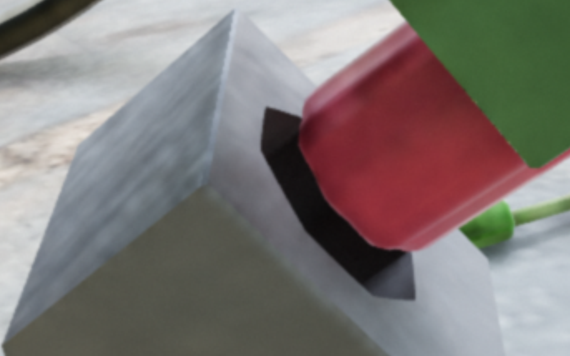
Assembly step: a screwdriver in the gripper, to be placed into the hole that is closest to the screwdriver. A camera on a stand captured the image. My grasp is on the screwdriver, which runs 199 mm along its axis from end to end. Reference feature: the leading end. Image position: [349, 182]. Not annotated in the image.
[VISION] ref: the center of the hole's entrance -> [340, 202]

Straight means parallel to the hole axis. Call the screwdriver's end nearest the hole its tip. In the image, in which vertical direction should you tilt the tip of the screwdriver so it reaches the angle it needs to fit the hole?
Down
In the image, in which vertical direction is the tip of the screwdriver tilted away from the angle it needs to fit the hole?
Up
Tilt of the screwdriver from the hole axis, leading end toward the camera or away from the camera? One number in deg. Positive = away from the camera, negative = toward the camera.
3
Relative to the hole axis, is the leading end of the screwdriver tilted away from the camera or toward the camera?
Away
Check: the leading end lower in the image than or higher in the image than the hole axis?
Higher
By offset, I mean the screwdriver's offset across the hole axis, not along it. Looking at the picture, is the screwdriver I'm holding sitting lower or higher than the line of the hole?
higher
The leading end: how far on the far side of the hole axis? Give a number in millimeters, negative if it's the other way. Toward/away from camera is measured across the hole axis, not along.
2.0
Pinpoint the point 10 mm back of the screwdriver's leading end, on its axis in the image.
[412, 138]
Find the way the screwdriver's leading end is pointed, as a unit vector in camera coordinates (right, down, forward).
[-0.69, 0.54, 0.49]
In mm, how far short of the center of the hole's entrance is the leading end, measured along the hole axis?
1.9 mm
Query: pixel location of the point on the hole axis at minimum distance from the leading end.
[351, 193]
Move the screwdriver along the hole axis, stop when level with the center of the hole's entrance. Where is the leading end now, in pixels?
[337, 191]
